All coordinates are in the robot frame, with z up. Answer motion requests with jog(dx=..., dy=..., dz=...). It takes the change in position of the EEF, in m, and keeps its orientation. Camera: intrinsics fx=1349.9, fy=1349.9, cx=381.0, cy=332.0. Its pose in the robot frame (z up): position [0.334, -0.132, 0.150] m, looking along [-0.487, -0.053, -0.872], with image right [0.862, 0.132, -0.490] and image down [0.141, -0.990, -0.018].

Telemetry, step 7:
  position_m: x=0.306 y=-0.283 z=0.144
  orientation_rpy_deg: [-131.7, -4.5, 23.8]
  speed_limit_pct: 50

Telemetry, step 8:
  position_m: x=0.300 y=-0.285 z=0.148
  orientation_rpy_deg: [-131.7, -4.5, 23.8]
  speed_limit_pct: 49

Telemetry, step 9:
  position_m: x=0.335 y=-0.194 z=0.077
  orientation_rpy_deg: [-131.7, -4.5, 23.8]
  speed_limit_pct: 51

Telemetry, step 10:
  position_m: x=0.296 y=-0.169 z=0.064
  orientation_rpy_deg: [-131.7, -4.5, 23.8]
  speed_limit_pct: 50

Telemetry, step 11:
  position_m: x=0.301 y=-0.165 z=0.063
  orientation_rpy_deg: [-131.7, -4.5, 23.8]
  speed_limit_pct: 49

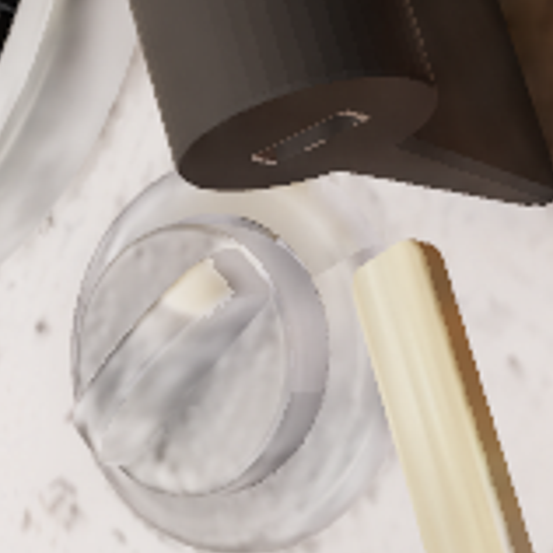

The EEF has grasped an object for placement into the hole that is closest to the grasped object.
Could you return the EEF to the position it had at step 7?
jog(dx=0.005, dy=-0.118, dz=0.081)

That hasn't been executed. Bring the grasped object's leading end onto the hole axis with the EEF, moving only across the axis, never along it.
jog(dx=-0.003, dy=-0.001, dz=0.002)
